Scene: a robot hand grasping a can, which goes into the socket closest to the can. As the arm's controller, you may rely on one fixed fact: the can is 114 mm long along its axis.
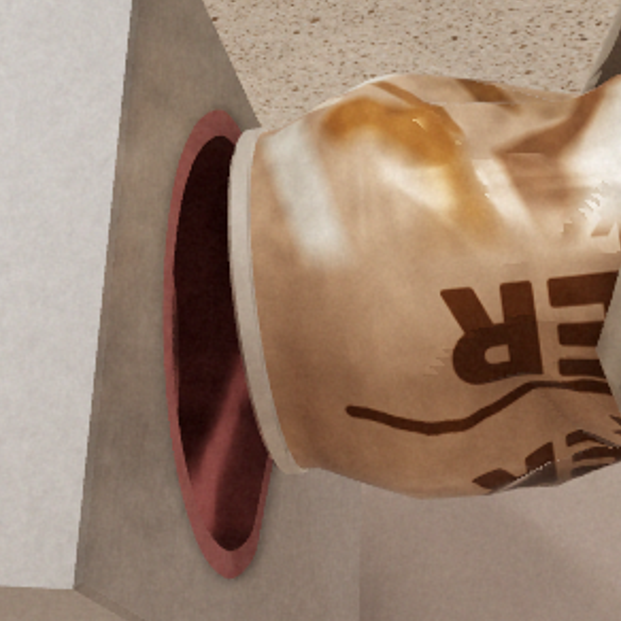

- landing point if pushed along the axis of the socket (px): (237,302)
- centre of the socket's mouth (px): (231,340)

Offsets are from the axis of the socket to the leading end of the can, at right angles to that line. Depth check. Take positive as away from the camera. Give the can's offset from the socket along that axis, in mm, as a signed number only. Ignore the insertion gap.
+5.0

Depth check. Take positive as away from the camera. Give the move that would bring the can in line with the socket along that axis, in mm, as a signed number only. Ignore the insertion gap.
-5.0
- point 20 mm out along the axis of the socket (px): (360,337)
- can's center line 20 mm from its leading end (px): (396,286)
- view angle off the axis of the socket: 76 degrees
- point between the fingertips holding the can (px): (607,290)

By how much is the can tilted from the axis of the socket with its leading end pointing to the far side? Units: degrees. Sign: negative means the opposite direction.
-2
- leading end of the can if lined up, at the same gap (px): (262,339)
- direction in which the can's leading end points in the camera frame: [-0.93, 0.12, 0.36]

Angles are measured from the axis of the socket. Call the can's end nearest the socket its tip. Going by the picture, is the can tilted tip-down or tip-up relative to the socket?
tip-down

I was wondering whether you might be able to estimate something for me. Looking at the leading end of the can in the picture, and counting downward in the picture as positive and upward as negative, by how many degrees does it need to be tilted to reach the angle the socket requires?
-4°
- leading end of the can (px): (268,301)
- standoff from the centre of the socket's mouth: 5.0 mm
